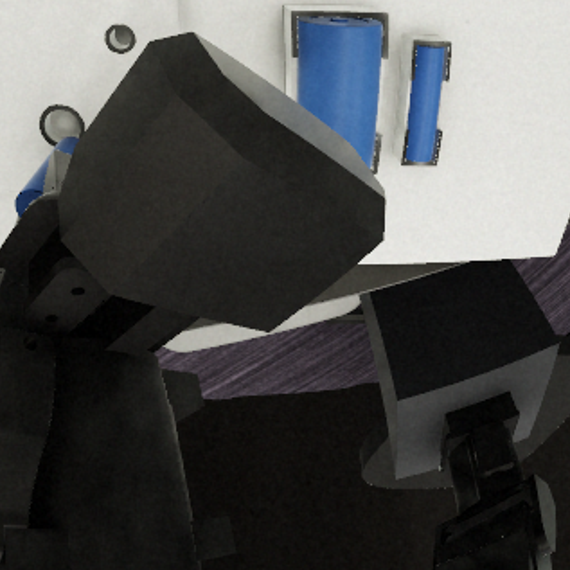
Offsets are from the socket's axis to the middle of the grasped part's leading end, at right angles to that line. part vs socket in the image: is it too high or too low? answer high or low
low
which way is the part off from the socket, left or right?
right
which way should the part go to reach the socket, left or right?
left
